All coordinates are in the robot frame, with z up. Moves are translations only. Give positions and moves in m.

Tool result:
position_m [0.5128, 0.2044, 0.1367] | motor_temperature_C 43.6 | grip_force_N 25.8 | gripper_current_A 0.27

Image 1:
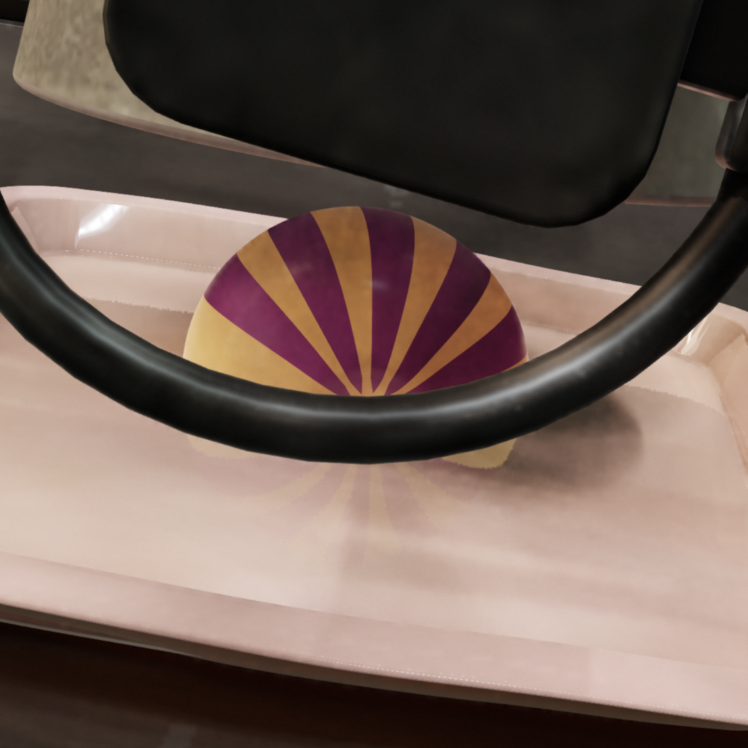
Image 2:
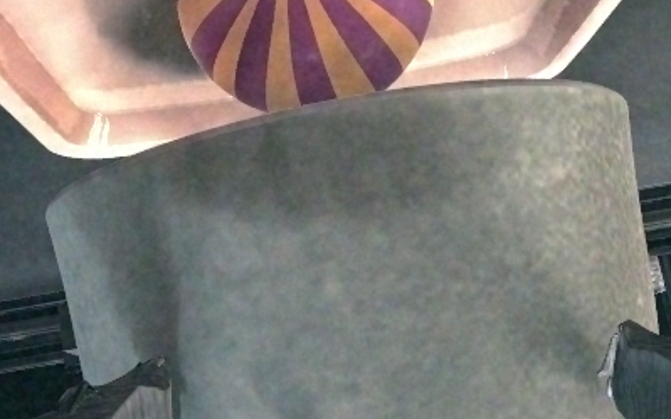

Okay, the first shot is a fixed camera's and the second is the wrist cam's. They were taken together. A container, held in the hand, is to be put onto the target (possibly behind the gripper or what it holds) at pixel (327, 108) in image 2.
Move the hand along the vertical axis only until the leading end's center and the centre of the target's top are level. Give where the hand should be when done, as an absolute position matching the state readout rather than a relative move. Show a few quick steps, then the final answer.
Now at [0.5128, 0.2044, 0.1367]
Move by [0.0000, 0.0000, -0.0117]
x: 0.5128 + 0.0000 = 0.5128
y: 0.2044 + 0.0000 = 0.2044
z: 0.1367 - 0.0117 = 0.1250
Final answer: [0.5128, 0.2044, 0.1250]
